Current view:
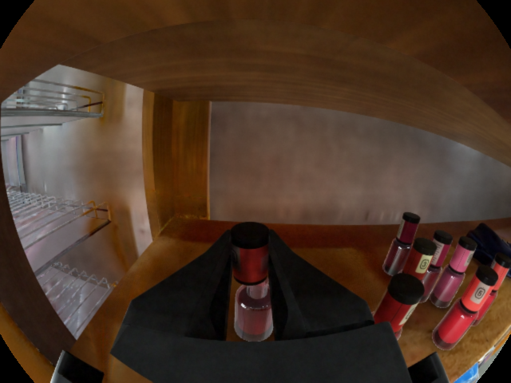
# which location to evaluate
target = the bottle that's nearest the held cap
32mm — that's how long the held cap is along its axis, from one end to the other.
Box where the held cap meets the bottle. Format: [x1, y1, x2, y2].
[210, 210, 310, 310]
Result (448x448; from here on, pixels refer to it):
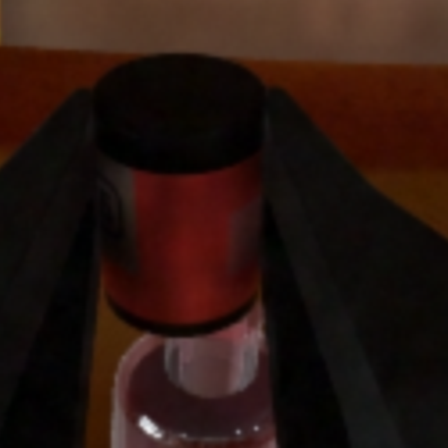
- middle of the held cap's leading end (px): (181, 285)
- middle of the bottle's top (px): (216, 309)
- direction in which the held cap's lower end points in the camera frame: [0.00, 0.95, 0.30]
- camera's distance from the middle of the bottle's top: 12.8 cm
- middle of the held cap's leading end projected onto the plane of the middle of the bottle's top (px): (180, 296)

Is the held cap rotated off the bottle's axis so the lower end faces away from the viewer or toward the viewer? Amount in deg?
2° away

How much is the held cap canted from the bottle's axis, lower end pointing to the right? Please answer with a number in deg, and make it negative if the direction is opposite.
+3

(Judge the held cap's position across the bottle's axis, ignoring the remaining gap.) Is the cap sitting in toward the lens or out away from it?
out
